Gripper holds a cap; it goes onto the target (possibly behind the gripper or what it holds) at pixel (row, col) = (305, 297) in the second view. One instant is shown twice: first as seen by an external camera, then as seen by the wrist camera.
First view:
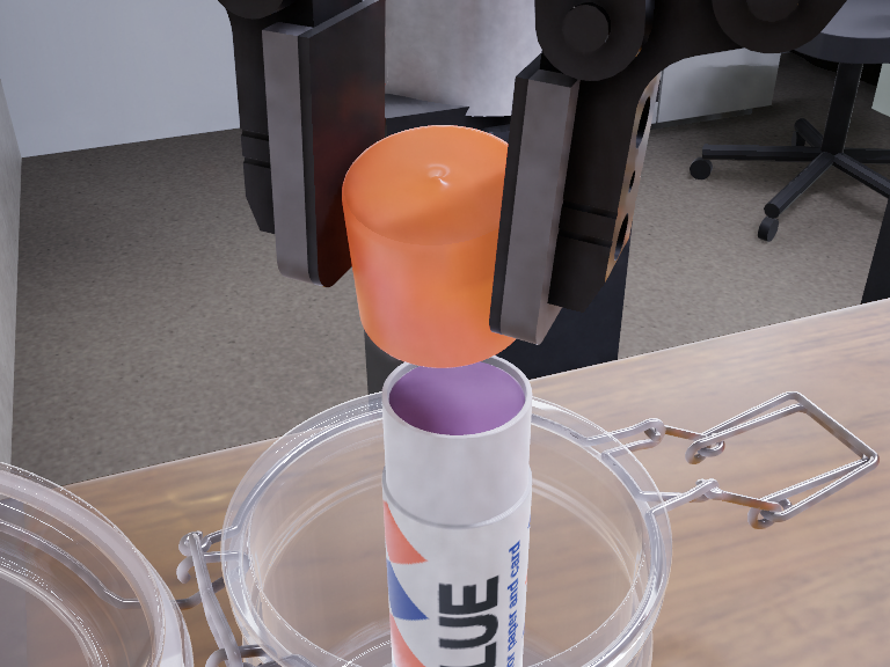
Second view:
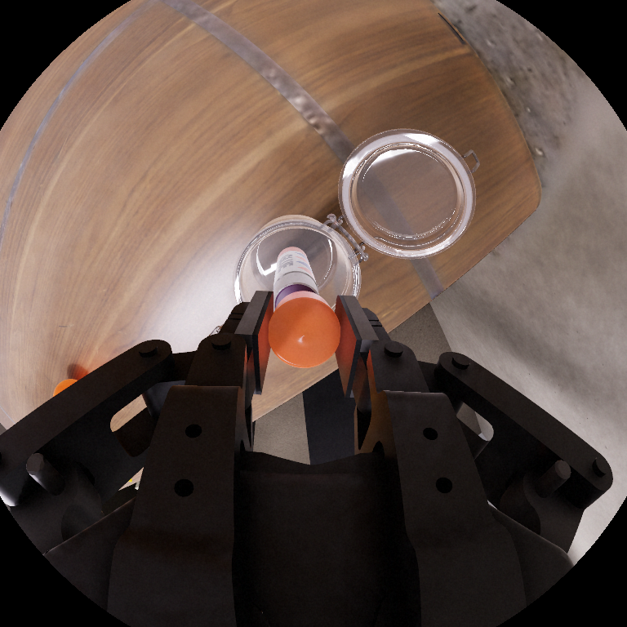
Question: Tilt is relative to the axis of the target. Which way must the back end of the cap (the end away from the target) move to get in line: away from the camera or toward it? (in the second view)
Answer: Away from the camera
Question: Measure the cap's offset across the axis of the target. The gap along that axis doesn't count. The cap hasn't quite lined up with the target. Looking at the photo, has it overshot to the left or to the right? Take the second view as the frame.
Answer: It has overshot to the right.
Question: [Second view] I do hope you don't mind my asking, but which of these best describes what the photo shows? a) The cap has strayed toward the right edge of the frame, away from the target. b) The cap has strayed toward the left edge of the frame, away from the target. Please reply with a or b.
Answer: a
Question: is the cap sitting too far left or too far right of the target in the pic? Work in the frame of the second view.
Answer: too far right
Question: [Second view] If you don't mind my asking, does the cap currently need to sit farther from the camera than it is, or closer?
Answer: closer
